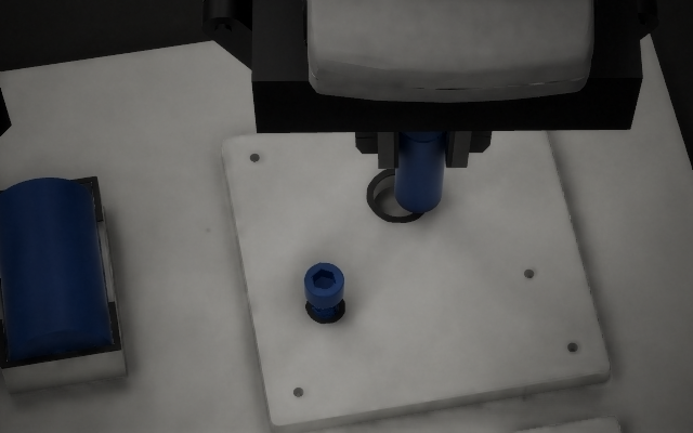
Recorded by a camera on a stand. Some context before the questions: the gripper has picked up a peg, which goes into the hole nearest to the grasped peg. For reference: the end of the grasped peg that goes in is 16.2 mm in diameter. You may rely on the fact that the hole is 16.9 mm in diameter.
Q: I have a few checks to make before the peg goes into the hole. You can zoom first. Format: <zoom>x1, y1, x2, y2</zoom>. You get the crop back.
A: <zoom>340, 100, 510, 270</zoom>
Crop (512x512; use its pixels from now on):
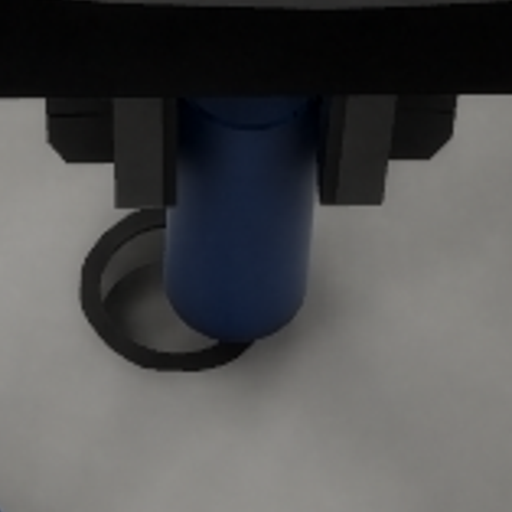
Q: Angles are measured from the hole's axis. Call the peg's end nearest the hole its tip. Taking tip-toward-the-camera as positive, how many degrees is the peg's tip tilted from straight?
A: -4 degrees
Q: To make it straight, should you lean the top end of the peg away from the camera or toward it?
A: away
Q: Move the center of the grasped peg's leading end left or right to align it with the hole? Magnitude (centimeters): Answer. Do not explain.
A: 0.67 cm left
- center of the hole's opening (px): [176, 287]
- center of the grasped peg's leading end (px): [235, 280]
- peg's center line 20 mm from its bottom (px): [241, 196]
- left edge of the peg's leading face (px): [163, 276]
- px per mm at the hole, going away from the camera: 7.6
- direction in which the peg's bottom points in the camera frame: [0.00, 0.44, 0.90]
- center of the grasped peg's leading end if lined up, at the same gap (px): [176, 275]
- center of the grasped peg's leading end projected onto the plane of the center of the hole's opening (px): [235, 292]
